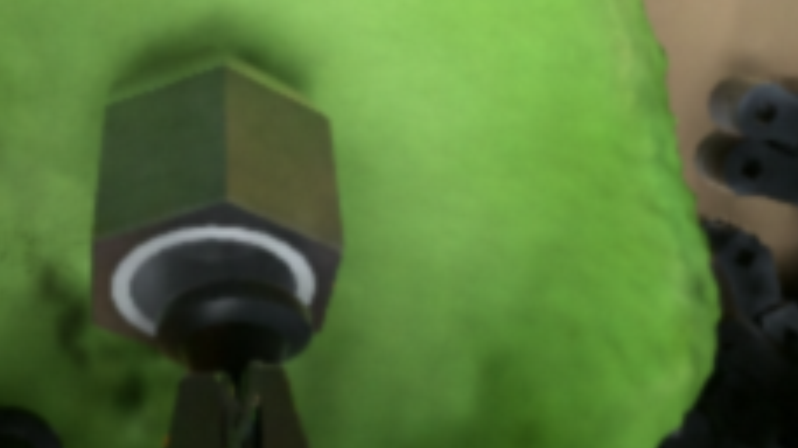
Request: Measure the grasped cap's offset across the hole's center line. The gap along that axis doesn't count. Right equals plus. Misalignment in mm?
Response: 2.0 mm
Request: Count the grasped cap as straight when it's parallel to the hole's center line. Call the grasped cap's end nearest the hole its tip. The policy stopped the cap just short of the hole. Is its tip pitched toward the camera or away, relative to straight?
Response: Its tip is pitched toward the camera.
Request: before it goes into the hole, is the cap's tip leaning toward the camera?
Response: yes
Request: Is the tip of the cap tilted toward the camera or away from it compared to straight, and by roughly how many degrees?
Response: Toward the camera, 5.3°
